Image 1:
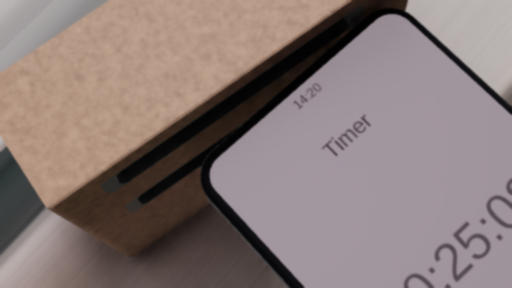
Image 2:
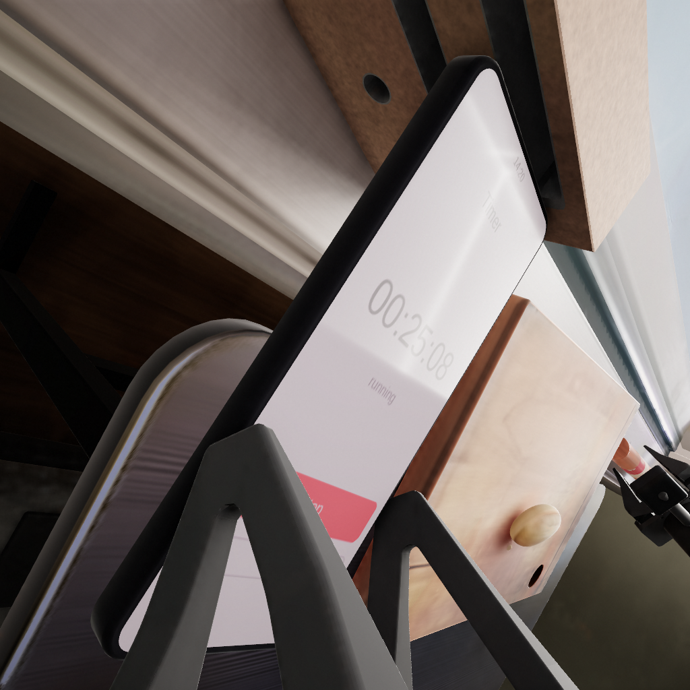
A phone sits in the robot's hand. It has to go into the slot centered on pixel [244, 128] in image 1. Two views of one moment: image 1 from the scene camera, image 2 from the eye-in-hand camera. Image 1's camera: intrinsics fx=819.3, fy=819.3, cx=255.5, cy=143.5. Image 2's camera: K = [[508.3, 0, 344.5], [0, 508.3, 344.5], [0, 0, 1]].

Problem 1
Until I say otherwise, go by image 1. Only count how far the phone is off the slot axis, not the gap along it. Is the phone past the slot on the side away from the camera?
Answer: No

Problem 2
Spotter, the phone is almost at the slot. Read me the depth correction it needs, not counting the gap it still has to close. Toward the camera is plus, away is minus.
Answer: -22.4 mm

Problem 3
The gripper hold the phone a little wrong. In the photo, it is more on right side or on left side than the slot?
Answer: Right side

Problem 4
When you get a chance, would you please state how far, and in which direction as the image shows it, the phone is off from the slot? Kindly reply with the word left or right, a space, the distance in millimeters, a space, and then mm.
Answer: right 17.5 mm

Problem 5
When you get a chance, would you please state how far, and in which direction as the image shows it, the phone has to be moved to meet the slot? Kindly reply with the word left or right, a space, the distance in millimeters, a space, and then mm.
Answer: left 17.5 mm

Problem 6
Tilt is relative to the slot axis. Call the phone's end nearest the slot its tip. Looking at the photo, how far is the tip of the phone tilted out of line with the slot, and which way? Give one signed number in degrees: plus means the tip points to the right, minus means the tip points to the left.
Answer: -7°

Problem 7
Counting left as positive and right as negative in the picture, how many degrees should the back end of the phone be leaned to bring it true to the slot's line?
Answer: 7°

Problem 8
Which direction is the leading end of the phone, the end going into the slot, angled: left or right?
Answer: left
